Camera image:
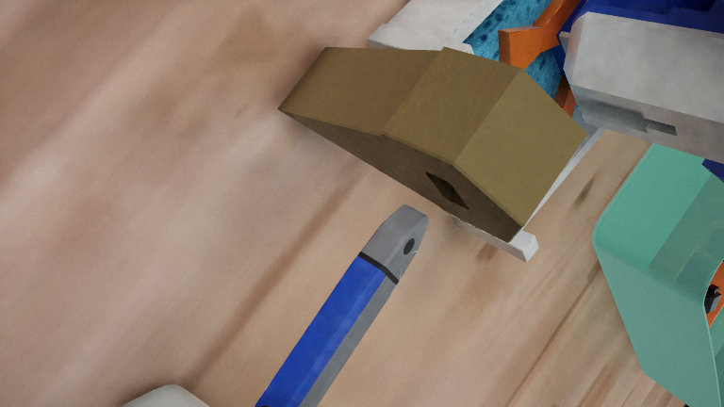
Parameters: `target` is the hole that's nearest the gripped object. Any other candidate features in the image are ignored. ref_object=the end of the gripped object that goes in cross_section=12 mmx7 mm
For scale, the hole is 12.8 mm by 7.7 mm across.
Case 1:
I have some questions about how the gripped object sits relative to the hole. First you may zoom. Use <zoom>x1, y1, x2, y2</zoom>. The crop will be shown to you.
<zoom>230, 87, 550, 407</zoom>
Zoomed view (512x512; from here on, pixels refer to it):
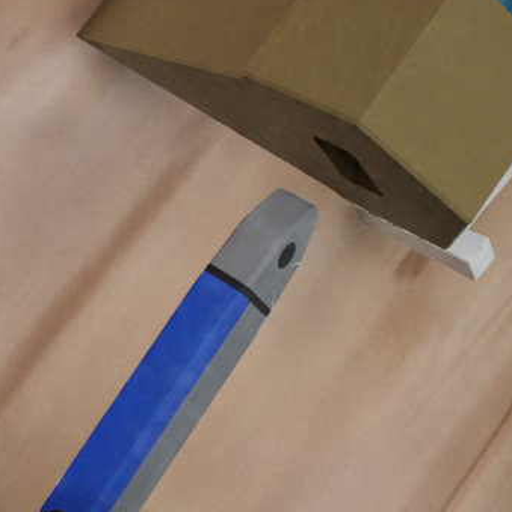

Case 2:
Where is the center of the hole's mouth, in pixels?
(347, 166)

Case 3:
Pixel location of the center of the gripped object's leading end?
(300, 198)

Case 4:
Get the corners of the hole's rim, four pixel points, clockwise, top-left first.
(308, 133), (351, 152), (386, 198), (344, 178)

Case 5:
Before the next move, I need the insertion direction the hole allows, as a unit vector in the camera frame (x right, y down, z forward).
[0.59, -0.80, 0.13]

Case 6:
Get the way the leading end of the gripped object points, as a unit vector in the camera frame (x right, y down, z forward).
[0.56, -0.81, 0.16]

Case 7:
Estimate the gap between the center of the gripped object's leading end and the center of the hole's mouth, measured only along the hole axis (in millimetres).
7.1 mm

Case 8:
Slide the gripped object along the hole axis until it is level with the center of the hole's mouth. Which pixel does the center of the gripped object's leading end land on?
(329, 158)

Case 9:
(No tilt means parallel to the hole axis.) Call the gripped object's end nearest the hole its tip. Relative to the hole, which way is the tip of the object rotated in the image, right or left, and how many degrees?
Left, 2 degrees

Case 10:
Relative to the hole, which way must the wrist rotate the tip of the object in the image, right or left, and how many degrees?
Right, 2 degrees

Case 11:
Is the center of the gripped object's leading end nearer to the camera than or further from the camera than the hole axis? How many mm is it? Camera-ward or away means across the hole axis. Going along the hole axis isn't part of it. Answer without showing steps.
further, 2.2 mm

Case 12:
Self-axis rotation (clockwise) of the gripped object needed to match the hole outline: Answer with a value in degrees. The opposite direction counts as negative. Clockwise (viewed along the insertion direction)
-12
